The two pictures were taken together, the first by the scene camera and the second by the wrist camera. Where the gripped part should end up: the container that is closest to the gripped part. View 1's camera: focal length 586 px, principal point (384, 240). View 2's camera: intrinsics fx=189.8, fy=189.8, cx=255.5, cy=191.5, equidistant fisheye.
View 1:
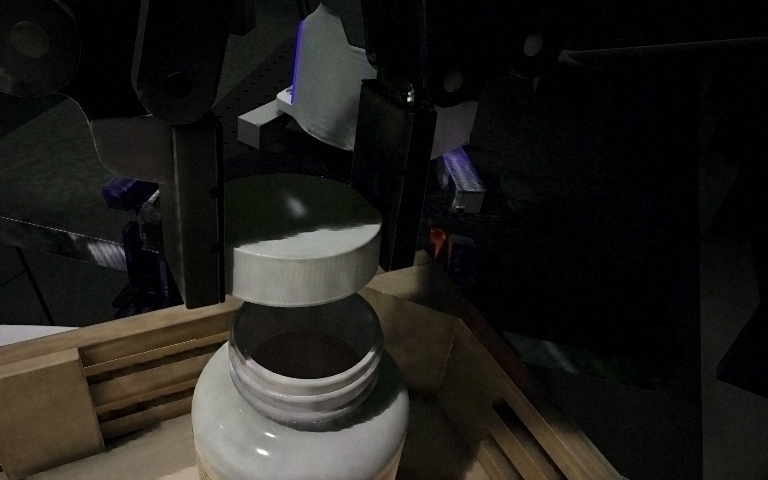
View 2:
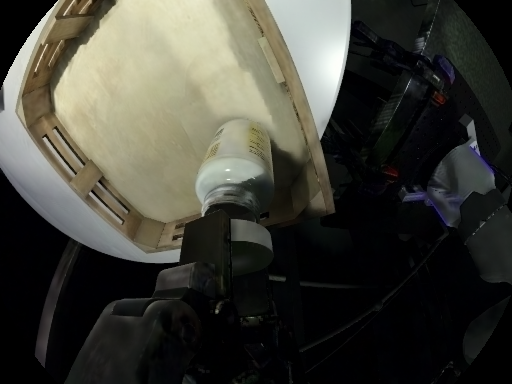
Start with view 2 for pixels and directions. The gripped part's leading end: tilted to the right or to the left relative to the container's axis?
left
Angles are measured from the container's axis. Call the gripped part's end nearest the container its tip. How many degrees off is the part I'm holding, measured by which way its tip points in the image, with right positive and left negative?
-7°
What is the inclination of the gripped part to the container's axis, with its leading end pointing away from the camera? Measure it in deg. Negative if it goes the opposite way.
1
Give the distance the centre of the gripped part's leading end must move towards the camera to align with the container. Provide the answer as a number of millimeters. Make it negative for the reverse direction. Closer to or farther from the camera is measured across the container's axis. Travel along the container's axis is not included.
-5
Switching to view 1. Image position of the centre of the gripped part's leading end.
(289, 254)
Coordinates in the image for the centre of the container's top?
(307, 325)
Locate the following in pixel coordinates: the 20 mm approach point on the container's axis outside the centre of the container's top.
(311, 259)
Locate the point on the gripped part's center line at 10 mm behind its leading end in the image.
(291, 214)
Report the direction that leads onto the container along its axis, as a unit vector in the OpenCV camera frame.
[-0.12, 0.80, 0.59]
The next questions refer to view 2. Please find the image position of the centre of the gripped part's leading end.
(233, 242)
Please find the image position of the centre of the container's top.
(229, 221)
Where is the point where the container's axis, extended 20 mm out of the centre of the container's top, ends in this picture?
(225, 250)
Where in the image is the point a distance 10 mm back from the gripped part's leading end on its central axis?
(233, 259)
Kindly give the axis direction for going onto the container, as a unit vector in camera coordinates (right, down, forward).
[0.02, -0.69, 0.72]
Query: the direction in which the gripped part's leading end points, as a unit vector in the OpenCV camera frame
[-0.11, -0.68, 0.72]
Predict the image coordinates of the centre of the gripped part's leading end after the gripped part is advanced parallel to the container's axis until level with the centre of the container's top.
(236, 216)
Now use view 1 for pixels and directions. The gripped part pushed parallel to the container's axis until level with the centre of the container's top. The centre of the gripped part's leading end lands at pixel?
(287, 311)
